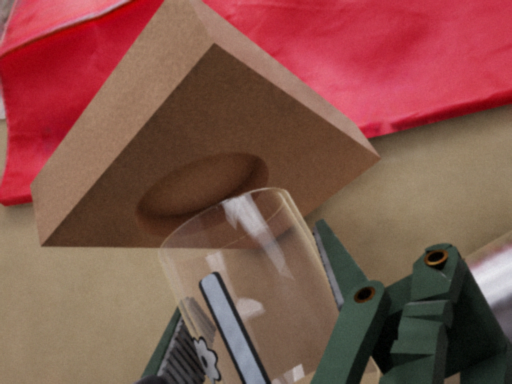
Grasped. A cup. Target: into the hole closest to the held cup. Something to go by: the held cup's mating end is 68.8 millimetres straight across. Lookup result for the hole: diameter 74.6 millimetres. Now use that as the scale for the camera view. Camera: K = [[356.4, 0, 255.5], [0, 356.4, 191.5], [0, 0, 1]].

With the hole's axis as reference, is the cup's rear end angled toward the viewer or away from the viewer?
away

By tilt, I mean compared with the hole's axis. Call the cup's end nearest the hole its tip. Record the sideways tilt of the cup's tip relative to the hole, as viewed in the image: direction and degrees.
Left, 2°

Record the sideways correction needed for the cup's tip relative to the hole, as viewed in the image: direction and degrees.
Right, 2°

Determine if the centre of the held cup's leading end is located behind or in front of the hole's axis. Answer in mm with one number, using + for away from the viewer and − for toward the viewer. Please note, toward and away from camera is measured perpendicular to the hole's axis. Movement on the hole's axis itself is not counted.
-8.8

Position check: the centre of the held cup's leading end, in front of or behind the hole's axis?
in front
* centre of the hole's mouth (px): (205, 199)
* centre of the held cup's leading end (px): (225, 227)
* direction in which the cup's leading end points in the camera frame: [-0.45, -0.82, 0.34]
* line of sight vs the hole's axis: 62°
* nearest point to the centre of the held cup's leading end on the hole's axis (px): (222, 236)
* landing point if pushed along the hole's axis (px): (208, 189)
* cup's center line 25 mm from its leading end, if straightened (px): (246, 273)
